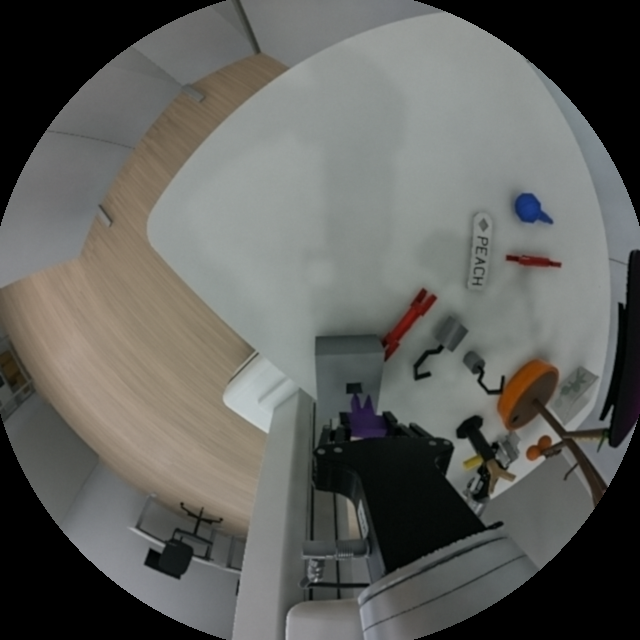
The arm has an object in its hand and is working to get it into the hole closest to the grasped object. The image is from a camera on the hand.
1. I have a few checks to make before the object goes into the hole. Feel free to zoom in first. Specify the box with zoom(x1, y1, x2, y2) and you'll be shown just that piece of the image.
zoom(310, 370, 410, 470)
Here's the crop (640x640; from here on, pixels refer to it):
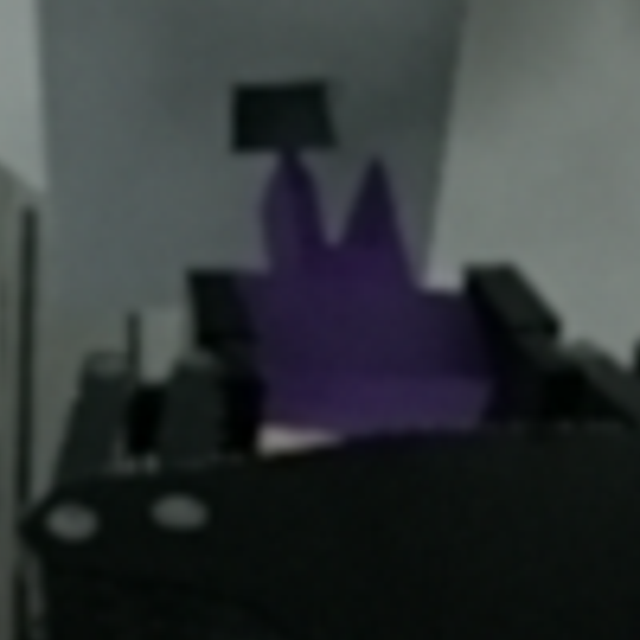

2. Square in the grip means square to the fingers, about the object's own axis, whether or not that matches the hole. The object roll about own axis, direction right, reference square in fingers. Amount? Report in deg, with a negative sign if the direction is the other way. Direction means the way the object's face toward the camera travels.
9

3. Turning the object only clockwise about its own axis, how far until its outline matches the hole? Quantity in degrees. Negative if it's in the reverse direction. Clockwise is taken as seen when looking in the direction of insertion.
-13

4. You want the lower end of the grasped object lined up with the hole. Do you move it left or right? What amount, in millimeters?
2.9 mm left

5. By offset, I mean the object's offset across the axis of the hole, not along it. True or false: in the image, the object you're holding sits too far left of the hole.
False

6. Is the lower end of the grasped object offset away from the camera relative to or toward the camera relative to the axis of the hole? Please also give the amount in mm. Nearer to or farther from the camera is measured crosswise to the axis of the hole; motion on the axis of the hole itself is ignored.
6.8 mm away

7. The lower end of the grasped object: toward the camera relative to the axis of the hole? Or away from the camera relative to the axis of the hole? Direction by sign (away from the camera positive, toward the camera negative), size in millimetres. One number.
6.8

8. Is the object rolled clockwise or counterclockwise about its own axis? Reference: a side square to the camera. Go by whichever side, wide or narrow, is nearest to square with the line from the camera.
clockwise

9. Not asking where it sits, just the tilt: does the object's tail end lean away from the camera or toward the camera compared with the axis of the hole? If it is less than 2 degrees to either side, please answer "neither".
neither

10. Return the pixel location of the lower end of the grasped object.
(320, 182)

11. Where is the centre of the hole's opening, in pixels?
(287, 117)

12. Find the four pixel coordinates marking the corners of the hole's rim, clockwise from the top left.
(231, 83), (346, 77), (340, 149), (229, 155)

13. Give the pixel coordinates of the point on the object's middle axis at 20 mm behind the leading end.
(339, 276)

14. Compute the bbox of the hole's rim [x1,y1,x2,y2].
[229, 77, 346, 155]

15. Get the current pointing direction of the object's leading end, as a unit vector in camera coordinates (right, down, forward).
[0.00, -0.38, 0.93]

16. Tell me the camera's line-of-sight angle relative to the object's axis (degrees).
43

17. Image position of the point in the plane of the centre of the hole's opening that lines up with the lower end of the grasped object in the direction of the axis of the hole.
(312, 146)
